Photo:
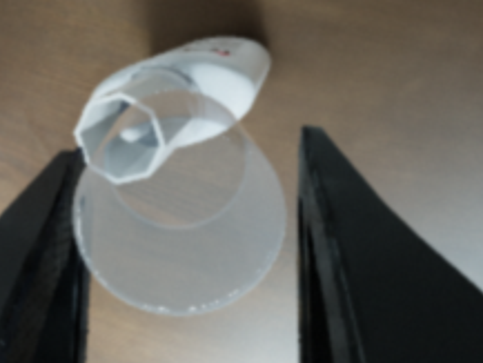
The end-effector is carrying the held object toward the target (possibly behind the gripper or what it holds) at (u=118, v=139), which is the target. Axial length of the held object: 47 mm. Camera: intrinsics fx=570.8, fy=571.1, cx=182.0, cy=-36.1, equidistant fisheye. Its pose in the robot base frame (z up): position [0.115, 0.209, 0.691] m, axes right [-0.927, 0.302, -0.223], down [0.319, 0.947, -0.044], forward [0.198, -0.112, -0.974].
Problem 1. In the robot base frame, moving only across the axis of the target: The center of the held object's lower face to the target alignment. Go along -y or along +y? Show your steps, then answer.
Move right ≈ -22.4 mm, along [-0.95, 0.31, 0.00]
Move down in the image ≈ 3.3 mm, along [0.31, 0.95, 0.00]
y: -22.4 × 0.31 + 3.3 × 0.95 = -3.8 mm
=> -y
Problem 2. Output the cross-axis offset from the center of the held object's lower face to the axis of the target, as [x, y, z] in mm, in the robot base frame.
[22.3, -3.8, 0.0]
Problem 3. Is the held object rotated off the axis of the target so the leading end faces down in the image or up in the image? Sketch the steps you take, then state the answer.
Leading end at [177, 161]
30 mm back along its center line: [178, 194]
If it were straight, that would be at [135, 211]
The difference has a component of 18.0 px up in the image
At about 5.49 px/mm, that's 18.0 / 5.49 = 3.3 mm
Its back end leans asin(3.3 / 30) = 6° that way, so its leading end points down in the image
=> down
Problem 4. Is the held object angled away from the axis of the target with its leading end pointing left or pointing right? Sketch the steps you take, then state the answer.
Leading end at [177, 161]
30 mm back along its center line: [178, 194]
If it were straight, that would be at [135, 211]
The difference has a component of 41.4 px right
At about 5.87 px/mm, that's 41.4 / 5.87 = 7.1 mm
Its back end leans asin(7.1 / 30) = 14° that way, so its leading end points left
=> left
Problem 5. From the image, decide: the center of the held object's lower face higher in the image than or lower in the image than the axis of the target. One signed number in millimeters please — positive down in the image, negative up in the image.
-3.3
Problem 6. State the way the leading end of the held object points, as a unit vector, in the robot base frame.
[0.26, 0.03, -0.97]
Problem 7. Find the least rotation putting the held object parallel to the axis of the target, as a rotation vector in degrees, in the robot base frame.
[-2, 15, 0]
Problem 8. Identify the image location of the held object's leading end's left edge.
[104, 158]
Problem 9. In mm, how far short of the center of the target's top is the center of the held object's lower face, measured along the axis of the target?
25.9 mm
